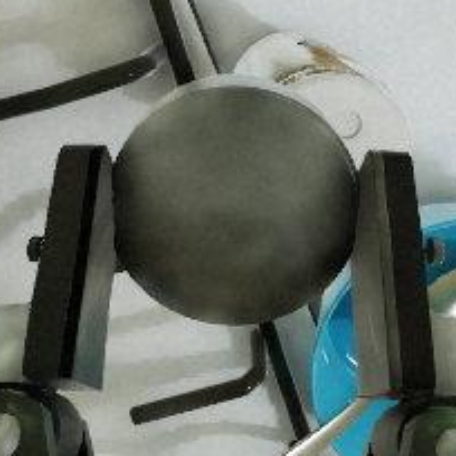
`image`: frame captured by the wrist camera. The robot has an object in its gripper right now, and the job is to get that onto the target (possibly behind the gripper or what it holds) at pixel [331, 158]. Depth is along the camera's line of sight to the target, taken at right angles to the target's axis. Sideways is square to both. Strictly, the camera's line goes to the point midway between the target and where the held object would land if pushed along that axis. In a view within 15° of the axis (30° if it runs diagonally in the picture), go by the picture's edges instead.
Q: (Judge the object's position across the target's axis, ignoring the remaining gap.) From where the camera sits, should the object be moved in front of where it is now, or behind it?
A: behind

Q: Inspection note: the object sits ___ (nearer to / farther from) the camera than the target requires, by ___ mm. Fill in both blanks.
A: Nearer to, 9.7 mm

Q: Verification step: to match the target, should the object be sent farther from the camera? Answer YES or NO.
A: YES

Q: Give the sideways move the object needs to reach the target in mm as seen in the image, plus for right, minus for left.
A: +21.8 mm

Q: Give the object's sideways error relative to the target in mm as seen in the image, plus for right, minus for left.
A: -21.8 mm

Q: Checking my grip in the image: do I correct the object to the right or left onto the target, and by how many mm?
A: Right, 21.8 mm
